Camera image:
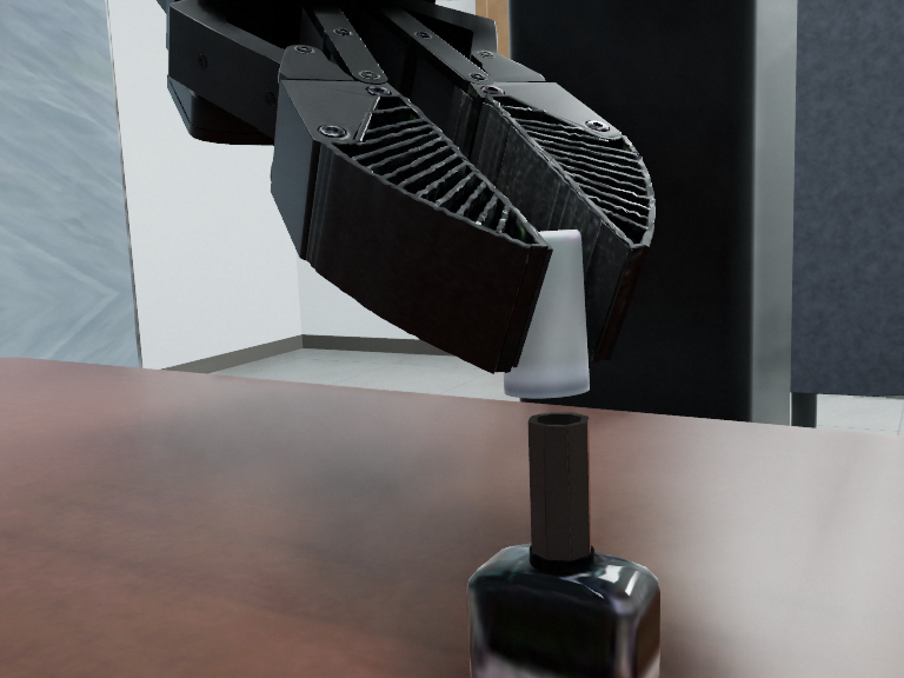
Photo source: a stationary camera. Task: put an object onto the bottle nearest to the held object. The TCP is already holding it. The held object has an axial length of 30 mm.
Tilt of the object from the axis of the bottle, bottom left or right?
Right
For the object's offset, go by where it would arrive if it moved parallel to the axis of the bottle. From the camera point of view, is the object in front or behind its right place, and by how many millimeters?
In front, 4 mm
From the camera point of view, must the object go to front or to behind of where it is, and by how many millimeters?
To behind, 4 mm
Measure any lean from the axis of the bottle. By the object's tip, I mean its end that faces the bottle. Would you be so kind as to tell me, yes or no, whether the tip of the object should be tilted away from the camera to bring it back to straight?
Yes
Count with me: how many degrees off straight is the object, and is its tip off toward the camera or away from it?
2.2 degrees, toward the camera.
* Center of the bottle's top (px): (558, 419)
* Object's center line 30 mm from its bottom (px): (538, 231)
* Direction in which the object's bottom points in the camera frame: [0.07, 0.99, 0.11]
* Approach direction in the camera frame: [0.04, 0.99, 0.15]
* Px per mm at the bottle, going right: 5.2
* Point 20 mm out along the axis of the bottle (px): (555, 317)
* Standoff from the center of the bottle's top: 7 mm
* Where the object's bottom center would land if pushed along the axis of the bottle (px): (547, 424)
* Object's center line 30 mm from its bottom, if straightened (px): (542, 231)
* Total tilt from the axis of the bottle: 2.8°
